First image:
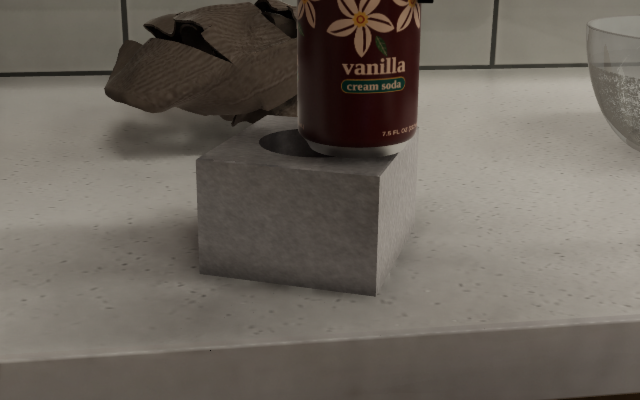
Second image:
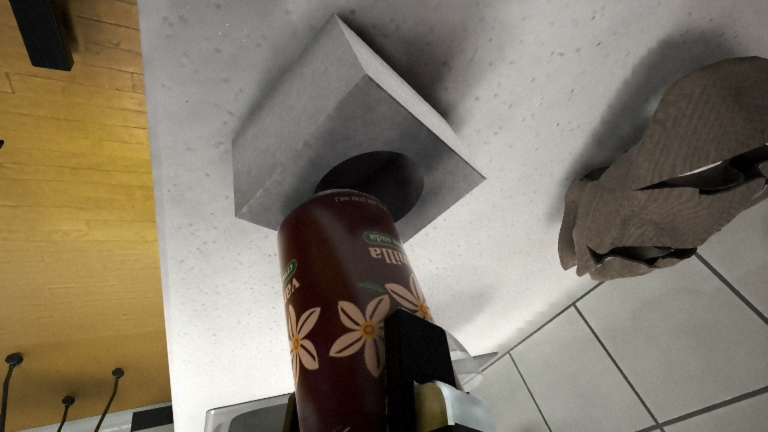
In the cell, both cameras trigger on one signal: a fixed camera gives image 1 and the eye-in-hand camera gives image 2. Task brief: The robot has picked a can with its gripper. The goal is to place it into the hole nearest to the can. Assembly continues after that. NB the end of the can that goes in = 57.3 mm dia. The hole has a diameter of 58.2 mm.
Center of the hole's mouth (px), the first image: (317, 142)
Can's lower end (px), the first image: (356, 145)
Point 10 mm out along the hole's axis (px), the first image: (317, 122)
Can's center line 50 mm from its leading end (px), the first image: (358, 42)
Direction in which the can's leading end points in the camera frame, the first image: [0.00, 0.95, 0.32]
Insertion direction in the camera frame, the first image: [-0.01, 0.95, 0.31]
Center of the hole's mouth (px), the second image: (369, 197)
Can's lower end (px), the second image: (332, 221)
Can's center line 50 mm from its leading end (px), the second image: (356, 309)
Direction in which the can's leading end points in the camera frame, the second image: [-0.29, -0.73, 0.62]
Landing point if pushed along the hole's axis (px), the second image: (332, 219)
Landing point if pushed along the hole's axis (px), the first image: (356, 148)
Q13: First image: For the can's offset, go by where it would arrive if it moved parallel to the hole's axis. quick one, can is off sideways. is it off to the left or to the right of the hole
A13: to the right
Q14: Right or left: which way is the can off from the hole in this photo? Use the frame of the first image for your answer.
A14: It's off to the right.
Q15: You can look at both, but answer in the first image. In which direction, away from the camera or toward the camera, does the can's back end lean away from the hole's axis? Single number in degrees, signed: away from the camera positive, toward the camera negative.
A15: -1
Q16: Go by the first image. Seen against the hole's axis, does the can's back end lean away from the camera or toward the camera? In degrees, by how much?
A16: Toward, 1°
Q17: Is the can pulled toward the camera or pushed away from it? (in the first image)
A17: pulled
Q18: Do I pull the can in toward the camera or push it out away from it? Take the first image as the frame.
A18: Push it out away from the camera, 11.8 mm.
